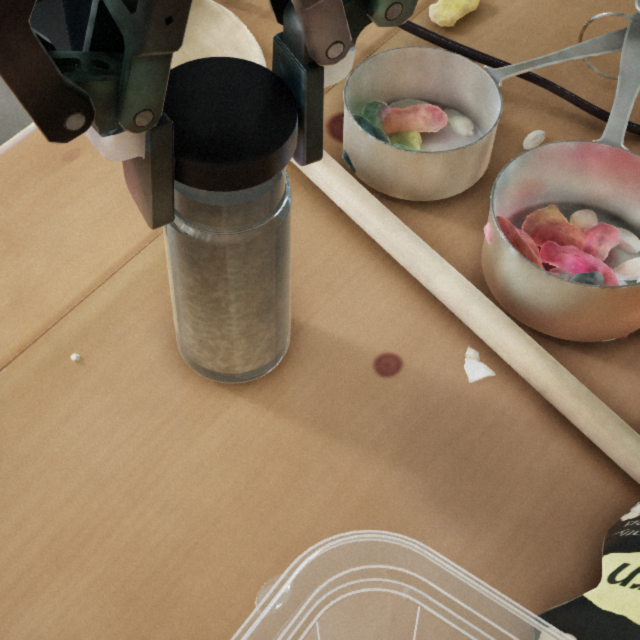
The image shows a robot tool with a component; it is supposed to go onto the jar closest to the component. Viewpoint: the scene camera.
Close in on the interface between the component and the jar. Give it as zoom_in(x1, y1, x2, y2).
zoom_in(90, 60, 310, 280)
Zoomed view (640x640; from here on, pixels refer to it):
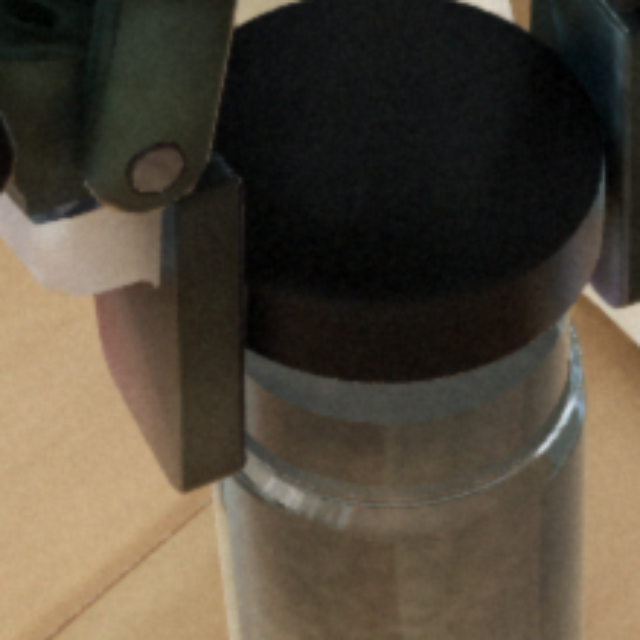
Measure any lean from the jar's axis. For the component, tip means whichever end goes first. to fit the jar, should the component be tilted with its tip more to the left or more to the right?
right
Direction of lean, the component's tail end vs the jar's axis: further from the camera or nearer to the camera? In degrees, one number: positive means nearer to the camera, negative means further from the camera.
3
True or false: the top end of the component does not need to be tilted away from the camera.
False
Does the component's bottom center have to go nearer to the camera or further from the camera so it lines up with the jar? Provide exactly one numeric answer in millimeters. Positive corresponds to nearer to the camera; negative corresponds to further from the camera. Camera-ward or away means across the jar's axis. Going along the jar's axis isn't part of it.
2.4
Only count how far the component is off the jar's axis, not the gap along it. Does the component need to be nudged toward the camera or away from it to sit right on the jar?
Toward it
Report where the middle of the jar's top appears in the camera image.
[391, 294]
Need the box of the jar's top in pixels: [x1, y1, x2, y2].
[212, 172, 568, 423]
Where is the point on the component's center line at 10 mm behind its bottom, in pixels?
[382, 146]
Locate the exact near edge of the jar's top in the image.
[398, 424]
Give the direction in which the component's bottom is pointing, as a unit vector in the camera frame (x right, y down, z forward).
[-0.06, 0.57, 0.82]
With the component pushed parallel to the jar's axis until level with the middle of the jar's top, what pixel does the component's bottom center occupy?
[386, 277]
